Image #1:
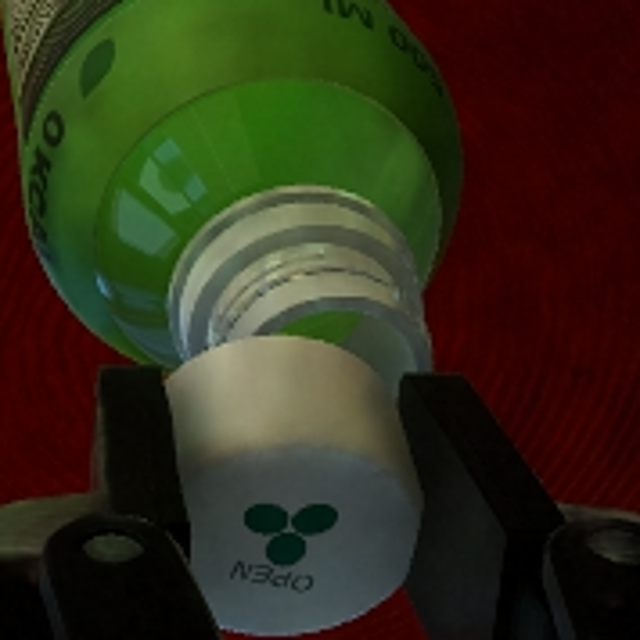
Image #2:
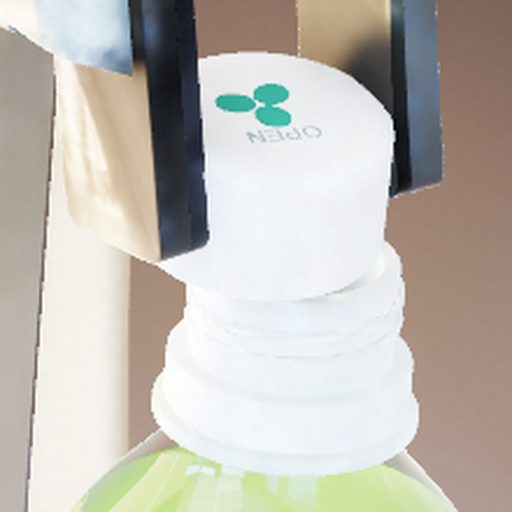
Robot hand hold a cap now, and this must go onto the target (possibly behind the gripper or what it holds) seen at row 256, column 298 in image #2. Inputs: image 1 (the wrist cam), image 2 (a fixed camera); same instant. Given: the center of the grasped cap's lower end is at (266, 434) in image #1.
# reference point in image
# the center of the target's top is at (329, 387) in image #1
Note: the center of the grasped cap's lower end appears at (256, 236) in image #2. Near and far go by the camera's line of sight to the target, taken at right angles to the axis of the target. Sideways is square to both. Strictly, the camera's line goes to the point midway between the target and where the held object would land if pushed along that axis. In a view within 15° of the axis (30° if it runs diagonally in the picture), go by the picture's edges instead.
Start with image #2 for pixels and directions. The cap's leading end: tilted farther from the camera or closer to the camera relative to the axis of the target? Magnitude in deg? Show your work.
Leading end at (256, 236)
10 mm back along its center line: (264, 165)
If it were straight, that would be at (263, 160)
The difference has a component of 4.4 px closer to the camera
At about 3.52 px/mm, that's 4.4 / 3.52 = 1.2 mm
Its tail end leans asin(1.2 / 10) = 7° that way, so its leading end points farther from the camera
Final answer: farther, 7°
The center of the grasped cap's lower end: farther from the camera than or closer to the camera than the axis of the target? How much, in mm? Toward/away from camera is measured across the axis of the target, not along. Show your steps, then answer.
Image #2: leading end at (256, 236), target at (298, 256)
Image #1: leading end at (266, 434), target at (329, 387)
Let g be the gap along the axis, d the offset away from image #2's camera, and s the offset to the right in image #2
s ≈ -5.3 mm
In image #2 it looks 1.9 mm out along the axis: 0.9 g + 0.43 d = 1.9
In image #1 it looks -8.7 mm across the axis (right is positive): 0.87 d + 0.49 s = -8.7
Solving: g = 5.5 mm, d = -7.0 mm
Final answer: closer, 7.0 mm
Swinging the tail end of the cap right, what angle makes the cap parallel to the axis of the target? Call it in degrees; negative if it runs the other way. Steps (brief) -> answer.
Leading end at (256, 236)
10 mm back along its center line: (264, 165)
If it were straight, that would be at (263, 160)
The difference has a component of 1.5 px right
At about 8.44 px/mm, that's 1.5 / 8.44 = 0.2 mm
Its tail end leans asin(0.2 / 10) = 1° that way, so its leading end points left
Final answer: -1
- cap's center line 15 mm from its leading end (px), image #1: (284, 527)
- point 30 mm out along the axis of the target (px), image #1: (399, 551)
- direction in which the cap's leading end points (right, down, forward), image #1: [-0.03, -0.53, 0.85]
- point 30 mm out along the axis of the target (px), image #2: (319, 29)
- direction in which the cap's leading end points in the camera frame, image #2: [-0.12, 0.84, 0.52]
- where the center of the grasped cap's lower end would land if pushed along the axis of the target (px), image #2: (253, 277)
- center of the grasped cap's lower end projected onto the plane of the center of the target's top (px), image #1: (257, 407)
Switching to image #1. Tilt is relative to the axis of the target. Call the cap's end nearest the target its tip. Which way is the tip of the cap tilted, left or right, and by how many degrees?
Right, 6 degrees
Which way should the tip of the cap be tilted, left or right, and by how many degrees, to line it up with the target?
Left, 6 degrees
